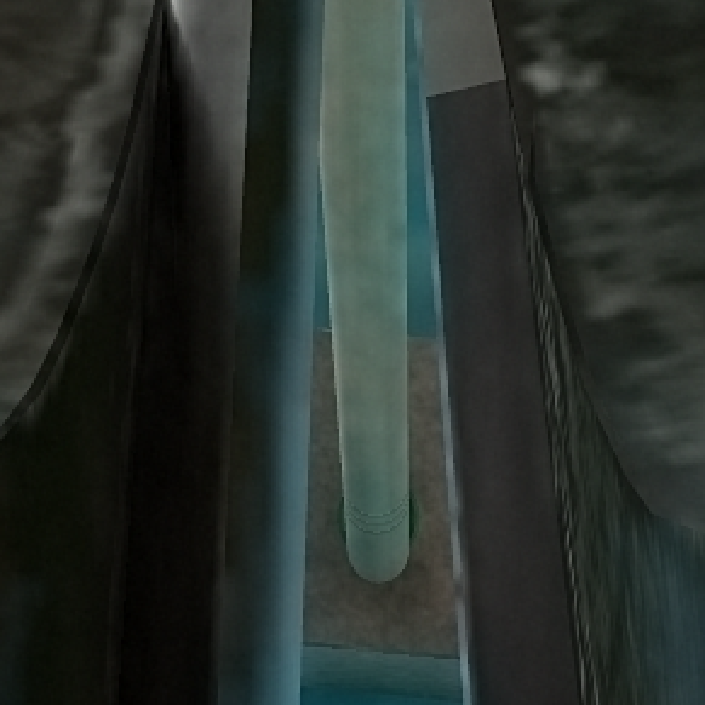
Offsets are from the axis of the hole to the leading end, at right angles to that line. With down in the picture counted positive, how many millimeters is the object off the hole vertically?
3.5 mm
